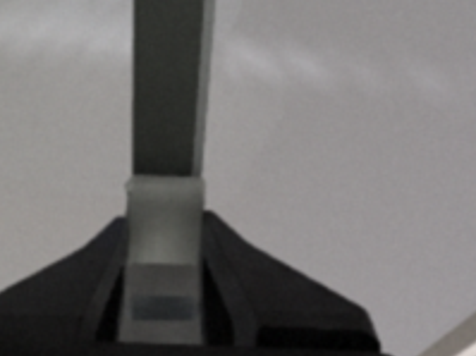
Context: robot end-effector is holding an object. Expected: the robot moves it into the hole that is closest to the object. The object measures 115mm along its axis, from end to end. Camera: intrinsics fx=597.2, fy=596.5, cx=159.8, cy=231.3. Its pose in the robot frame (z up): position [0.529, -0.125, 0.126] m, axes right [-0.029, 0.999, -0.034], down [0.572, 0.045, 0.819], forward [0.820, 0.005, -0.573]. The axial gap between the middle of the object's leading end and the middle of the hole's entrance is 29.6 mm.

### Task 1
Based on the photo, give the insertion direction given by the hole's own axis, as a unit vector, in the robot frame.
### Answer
[1.00, 0.00, 0.00]

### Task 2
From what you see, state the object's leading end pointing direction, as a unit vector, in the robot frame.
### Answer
[0.94, 0.01, 0.35]

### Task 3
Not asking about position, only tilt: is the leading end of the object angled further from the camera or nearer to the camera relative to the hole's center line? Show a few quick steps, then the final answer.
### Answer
If it were straight, the object would be seen about 32° from end-on
It's seen about 52° from end-on
Its tail end leans 52 - 32 = 20° further from the camera, so its leading end points nearer to the camera
Answer: nearer

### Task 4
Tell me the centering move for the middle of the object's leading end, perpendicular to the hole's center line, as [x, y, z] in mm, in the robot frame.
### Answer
[0.0, 0.6, -0.4]

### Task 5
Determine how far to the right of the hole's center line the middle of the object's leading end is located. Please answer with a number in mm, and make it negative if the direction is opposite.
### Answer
-0.5

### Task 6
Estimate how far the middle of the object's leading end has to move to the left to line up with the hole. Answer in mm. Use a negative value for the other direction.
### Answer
-0.5

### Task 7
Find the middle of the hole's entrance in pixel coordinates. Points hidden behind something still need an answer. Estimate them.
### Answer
(162, 308)

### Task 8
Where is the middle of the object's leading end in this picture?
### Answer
(163, 262)

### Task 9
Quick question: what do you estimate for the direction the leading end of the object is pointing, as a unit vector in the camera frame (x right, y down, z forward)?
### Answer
[-0.03, 0.82, 0.57]

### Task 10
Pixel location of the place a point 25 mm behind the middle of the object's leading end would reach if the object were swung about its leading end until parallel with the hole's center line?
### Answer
(166, 211)

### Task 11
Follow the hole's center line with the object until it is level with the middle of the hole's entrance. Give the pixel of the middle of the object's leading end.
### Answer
(160, 309)
